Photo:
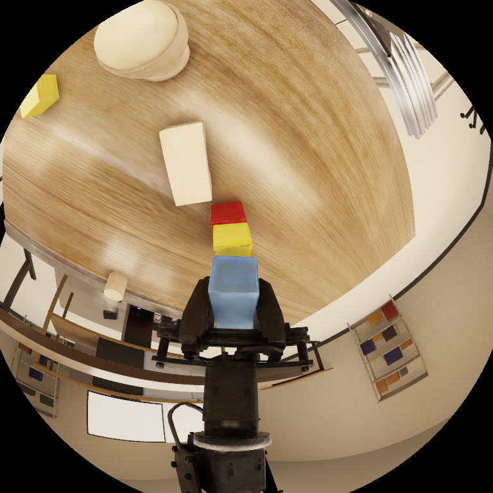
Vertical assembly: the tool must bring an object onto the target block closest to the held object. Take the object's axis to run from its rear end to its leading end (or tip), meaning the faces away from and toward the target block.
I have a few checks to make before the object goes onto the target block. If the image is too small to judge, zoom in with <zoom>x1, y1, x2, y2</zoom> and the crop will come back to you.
<zoom>180, 210, 290, 320</zoom>
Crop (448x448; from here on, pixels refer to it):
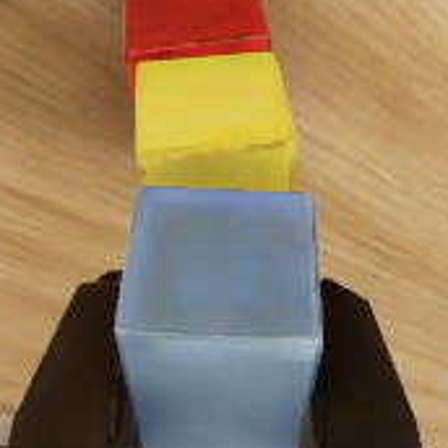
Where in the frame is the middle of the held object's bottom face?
(225, 293)
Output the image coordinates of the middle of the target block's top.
(219, 258)
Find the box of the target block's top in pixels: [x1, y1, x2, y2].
[133, 140, 300, 345]
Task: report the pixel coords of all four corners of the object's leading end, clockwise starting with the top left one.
(136, 183), (316, 190), (290, 371), (158, 366)
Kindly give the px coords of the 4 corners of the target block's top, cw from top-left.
(133, 154), (300, 140), (283, 332), (158, 345)
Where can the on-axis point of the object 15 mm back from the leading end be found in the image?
(222, 358)
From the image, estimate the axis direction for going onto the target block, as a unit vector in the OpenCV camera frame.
[-0.16, -0.67, 0.73]
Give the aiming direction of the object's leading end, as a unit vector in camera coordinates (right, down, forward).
[0.00, -0.68, 0.73]
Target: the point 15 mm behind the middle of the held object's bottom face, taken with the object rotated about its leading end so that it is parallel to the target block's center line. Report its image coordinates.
(235, 357)
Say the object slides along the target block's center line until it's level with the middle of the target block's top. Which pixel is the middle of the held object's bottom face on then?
(219, 258)
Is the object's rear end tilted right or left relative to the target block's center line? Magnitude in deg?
left, 9°
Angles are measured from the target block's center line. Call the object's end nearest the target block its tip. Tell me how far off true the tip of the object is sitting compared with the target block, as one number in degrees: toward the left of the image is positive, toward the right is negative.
-9°
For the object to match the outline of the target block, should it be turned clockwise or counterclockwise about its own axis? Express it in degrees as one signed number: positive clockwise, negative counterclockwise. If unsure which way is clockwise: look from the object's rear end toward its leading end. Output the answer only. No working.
-1
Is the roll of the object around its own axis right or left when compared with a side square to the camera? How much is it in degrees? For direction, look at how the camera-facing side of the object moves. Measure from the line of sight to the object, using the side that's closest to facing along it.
left, 1°
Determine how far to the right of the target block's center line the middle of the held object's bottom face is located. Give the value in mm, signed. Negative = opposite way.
0
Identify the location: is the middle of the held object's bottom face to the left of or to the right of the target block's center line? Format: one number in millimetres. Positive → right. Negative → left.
0
